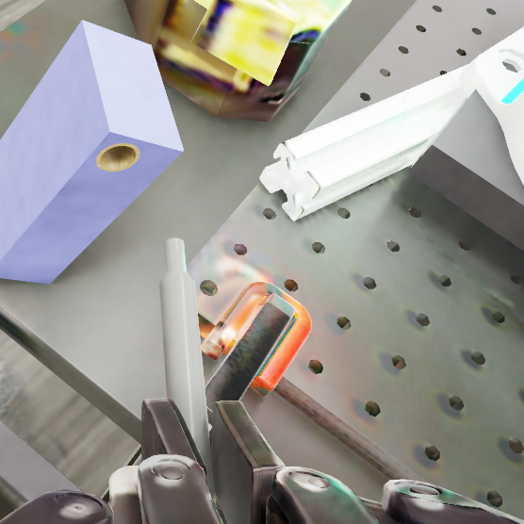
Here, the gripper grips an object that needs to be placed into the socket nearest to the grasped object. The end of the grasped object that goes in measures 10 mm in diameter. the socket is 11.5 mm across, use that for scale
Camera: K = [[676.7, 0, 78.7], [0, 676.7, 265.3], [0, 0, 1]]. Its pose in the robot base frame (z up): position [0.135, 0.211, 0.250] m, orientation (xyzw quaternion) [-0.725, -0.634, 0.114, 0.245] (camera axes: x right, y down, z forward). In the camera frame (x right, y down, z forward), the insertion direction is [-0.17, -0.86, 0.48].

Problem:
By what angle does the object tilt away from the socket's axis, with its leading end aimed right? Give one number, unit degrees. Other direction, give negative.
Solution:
9.5
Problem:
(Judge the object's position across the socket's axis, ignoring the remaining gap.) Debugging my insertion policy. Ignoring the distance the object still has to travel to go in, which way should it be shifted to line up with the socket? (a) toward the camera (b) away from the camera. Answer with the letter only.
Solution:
a
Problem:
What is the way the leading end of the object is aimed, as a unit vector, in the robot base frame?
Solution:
[-0.99, 0.16, 0.06]
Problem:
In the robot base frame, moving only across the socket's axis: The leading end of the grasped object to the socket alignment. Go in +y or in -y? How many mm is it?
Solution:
10 mm -y
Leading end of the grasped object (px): (173, 243)
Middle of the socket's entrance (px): (118, 157)
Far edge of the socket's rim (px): (121, 168)
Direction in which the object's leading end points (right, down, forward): [-0.01, -0.89, 0.45]
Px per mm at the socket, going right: 3.2
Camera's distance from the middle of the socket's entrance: 21.4 cm
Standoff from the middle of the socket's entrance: 33 mm
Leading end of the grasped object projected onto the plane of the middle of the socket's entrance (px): (148, 154)
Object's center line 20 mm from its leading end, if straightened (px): (190, 304)
